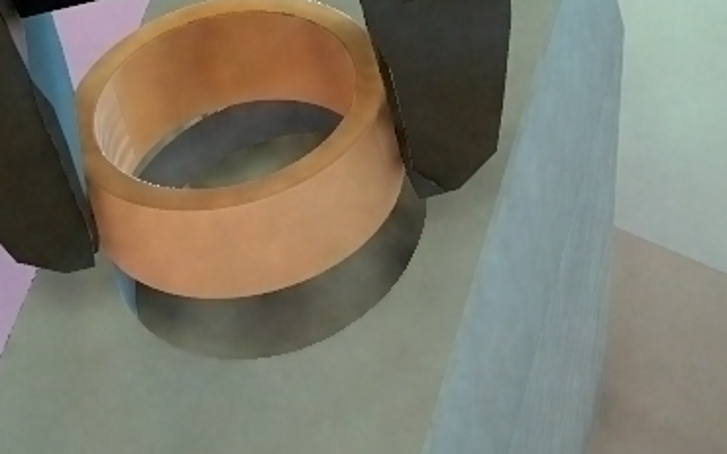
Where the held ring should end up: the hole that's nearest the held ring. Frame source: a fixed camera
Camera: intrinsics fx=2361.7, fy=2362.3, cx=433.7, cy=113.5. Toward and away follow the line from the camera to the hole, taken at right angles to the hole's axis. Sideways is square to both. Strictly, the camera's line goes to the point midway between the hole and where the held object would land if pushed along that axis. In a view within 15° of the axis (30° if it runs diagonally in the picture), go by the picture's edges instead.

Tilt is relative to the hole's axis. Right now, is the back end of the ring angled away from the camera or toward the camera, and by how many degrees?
Away from the camera, 8 degrees

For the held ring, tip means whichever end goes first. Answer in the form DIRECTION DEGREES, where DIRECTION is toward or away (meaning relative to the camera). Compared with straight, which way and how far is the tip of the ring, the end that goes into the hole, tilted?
toward 8

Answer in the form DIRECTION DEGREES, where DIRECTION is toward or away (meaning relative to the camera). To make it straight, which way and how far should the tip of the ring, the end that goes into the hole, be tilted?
away 8

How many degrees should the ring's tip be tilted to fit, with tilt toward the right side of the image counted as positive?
8°

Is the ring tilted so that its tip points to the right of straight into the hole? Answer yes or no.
no

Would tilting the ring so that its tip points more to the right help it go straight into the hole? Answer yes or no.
yes
